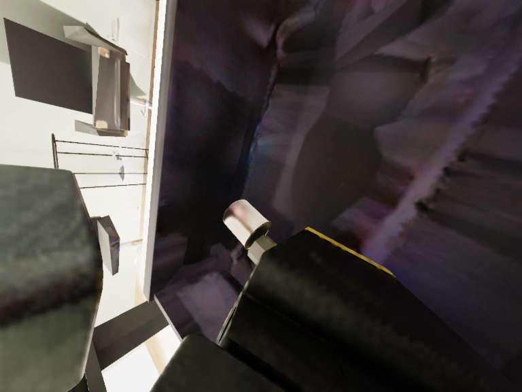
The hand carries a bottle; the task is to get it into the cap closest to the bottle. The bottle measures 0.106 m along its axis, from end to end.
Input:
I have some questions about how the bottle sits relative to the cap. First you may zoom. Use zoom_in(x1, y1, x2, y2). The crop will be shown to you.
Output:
zoom_in(210, 180, 310, 280)
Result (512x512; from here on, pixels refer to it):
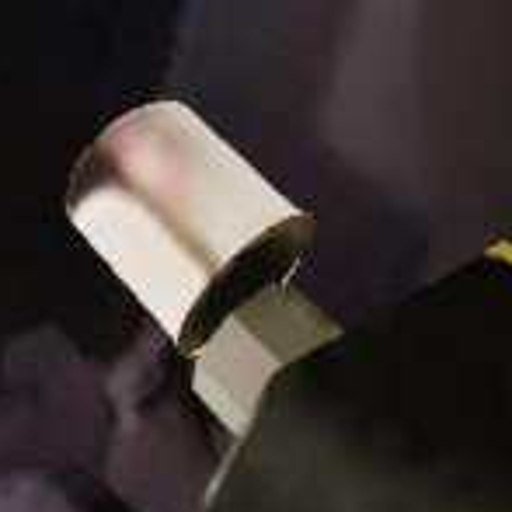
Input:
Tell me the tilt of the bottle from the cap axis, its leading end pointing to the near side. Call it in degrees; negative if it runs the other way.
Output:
-5
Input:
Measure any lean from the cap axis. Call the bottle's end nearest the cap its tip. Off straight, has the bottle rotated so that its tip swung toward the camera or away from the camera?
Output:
Away from the camera
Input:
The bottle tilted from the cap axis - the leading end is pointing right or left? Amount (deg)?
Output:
Left, 2°
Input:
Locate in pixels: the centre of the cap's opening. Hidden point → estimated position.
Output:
(249, 285)
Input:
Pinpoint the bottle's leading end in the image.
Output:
(243, 335)
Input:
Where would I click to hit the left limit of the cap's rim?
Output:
(194, 340)
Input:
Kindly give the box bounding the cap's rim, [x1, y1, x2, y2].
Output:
[191, 227, 302, 341]
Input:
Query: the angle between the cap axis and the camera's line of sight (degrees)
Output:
72°
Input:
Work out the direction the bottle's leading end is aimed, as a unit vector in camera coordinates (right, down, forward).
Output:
[-0.68, -0.52, 0.51]
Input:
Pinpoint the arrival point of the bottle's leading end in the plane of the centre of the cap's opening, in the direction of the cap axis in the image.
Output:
(224, 315)
